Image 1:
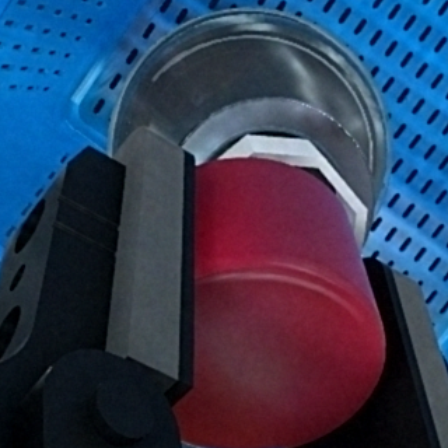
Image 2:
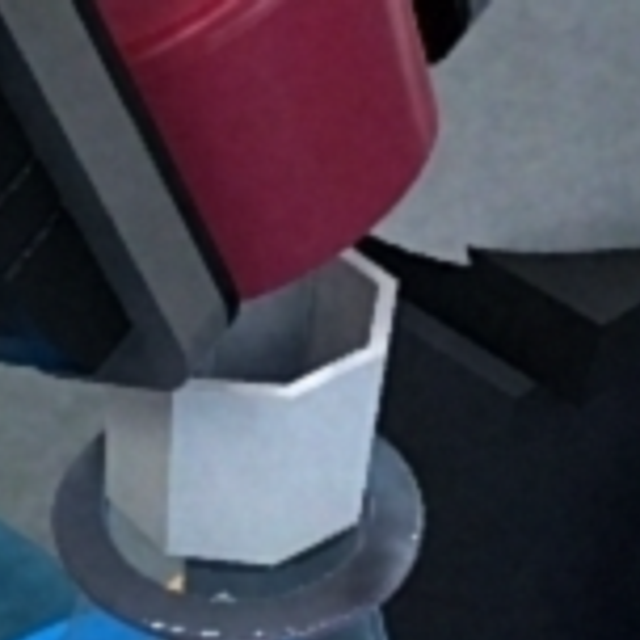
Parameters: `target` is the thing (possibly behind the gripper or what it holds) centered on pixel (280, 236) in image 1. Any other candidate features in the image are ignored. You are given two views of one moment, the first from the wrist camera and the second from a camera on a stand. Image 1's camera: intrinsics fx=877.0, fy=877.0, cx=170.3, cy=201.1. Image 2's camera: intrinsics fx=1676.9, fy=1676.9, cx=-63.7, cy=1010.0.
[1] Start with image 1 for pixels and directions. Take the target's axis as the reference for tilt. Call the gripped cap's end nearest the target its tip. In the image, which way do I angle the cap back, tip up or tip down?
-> Tip down
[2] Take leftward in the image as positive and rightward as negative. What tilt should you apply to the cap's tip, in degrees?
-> -2.3°
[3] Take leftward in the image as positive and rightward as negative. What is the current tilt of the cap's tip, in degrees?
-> 2.3°
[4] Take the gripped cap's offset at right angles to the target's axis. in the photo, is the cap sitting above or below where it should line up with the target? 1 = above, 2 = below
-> 2
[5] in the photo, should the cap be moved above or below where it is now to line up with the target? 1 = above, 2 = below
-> 1
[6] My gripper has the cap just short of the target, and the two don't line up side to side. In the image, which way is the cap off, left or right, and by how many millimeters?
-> Left, 6.0 mm
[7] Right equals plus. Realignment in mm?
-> 6.0 mm
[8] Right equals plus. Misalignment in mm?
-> -6.0 mm
